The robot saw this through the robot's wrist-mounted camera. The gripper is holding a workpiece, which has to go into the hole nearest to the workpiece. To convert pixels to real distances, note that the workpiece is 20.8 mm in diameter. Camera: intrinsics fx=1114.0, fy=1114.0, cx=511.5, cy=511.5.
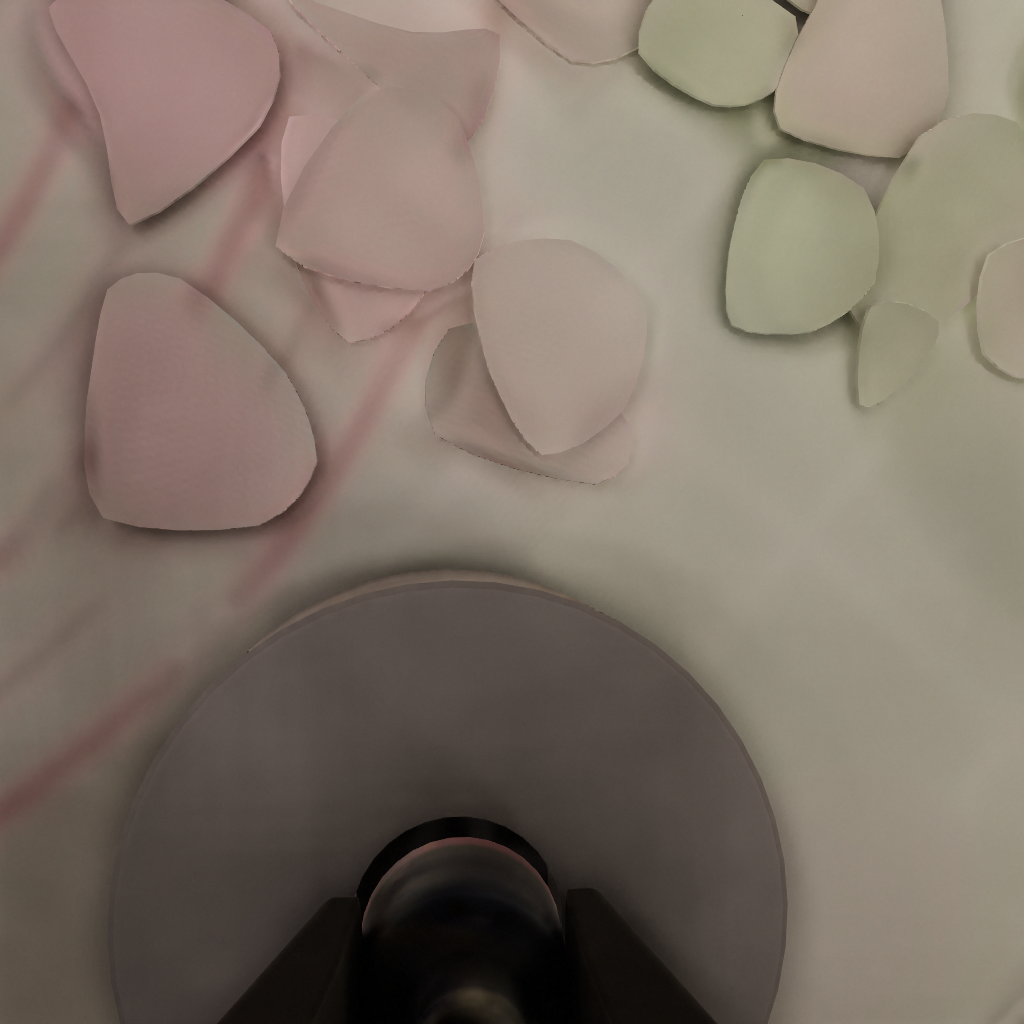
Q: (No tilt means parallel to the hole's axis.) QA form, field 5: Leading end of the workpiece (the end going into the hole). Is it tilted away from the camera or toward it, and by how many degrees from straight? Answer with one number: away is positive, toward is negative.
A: 5°
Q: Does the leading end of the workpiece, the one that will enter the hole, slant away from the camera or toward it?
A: away
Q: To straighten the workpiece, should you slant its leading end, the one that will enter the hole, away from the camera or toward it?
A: toward
